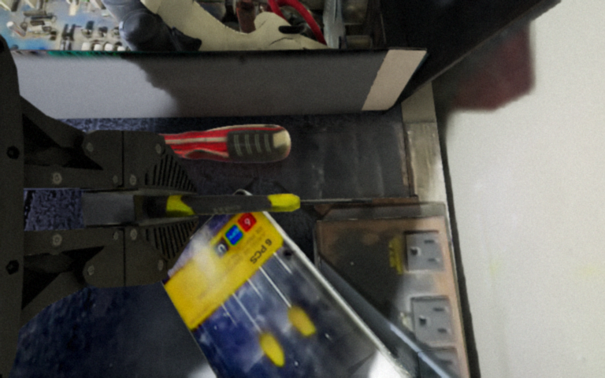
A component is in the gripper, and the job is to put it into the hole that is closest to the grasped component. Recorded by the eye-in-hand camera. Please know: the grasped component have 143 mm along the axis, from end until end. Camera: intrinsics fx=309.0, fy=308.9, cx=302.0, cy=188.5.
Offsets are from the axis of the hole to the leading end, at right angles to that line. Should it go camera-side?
Yes.

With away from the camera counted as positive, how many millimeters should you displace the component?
-2.7 mm
